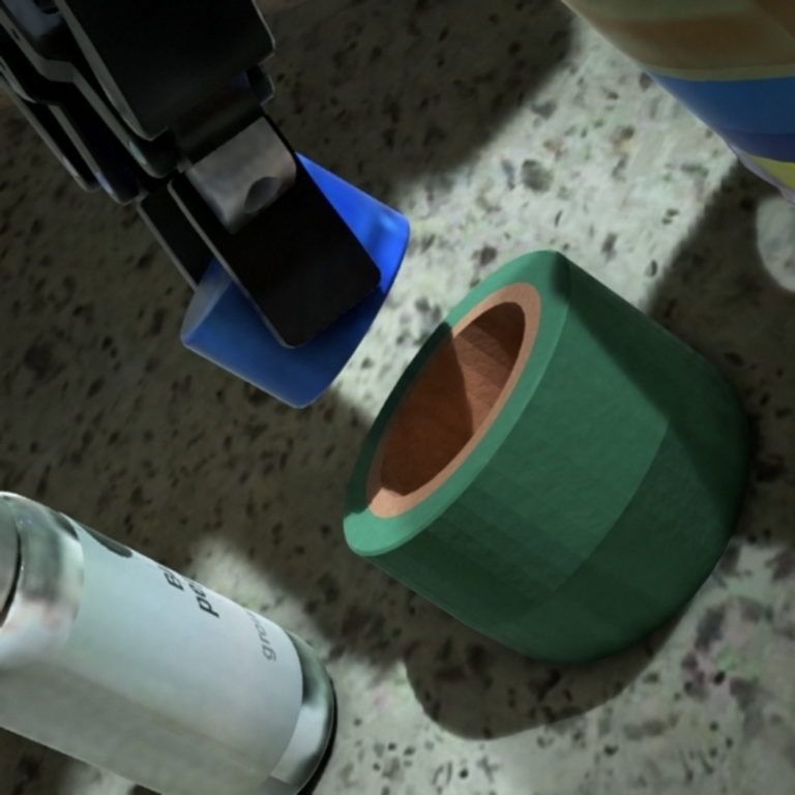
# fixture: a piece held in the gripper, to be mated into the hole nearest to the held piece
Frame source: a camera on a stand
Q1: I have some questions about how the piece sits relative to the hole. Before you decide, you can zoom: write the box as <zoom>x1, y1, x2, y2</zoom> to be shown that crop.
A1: <zoom>230, 200, 630, 600</zoom>
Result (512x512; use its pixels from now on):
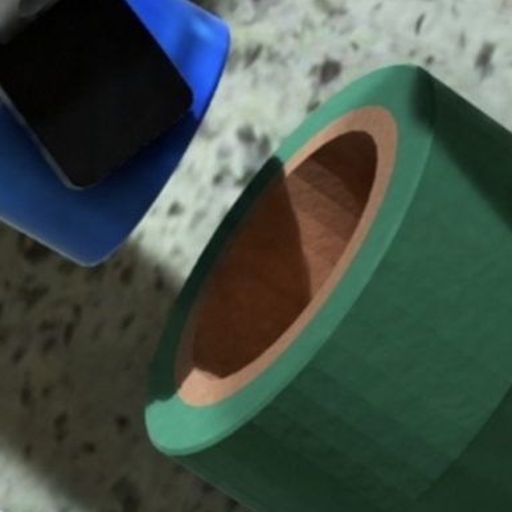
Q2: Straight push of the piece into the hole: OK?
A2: Not yet. Tilt the piece's rear end 5° up in the image and 5° towards the camera, pivoting on its leading end. Shift the piece 0.0027 m down in the image and 0.0160 m towards the camera. Then guide it straight in.
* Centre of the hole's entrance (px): (283, 254)
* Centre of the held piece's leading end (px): (159, 147)
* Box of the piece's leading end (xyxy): [86, 25, 235, 270]
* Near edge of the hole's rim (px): (324, 283)
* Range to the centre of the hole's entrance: 45.4 cm
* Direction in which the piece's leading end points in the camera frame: [0.85, 0.48, 0.23]
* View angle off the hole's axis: 71°
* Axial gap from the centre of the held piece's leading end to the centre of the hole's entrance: 0.0200 m
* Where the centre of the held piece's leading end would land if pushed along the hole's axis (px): (264, 219)
